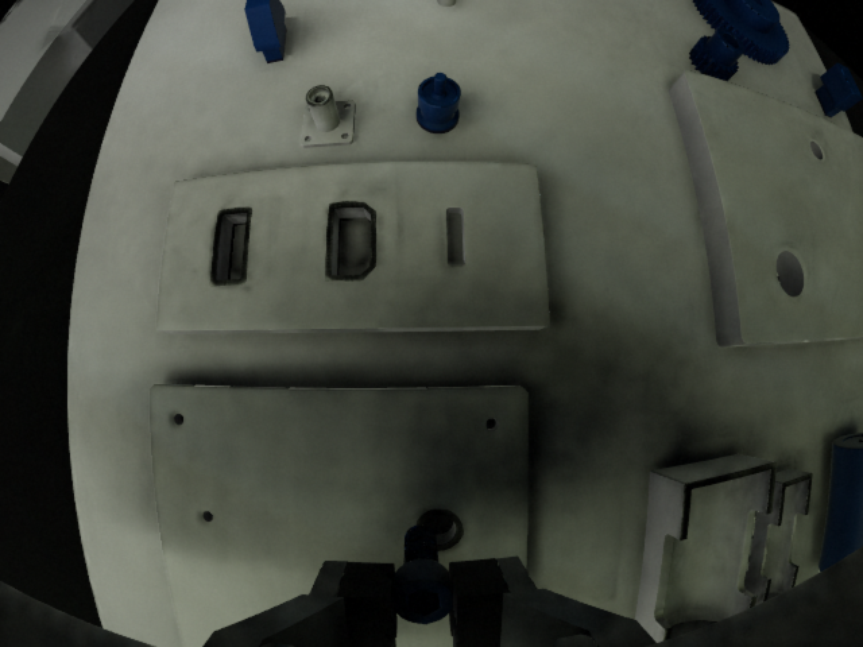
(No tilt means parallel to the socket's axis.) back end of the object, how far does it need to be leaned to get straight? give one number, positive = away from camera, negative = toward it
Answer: -9°
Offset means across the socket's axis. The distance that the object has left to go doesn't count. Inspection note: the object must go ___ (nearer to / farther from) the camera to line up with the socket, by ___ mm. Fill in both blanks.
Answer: Farther from, 0.6 mm
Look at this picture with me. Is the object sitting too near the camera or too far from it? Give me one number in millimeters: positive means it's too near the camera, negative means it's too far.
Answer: +0.6 mm
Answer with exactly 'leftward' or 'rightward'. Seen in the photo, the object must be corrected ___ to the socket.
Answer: rightward
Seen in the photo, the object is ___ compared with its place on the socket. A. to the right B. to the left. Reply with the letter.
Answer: B
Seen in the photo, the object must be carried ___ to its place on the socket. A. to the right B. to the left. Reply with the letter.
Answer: A
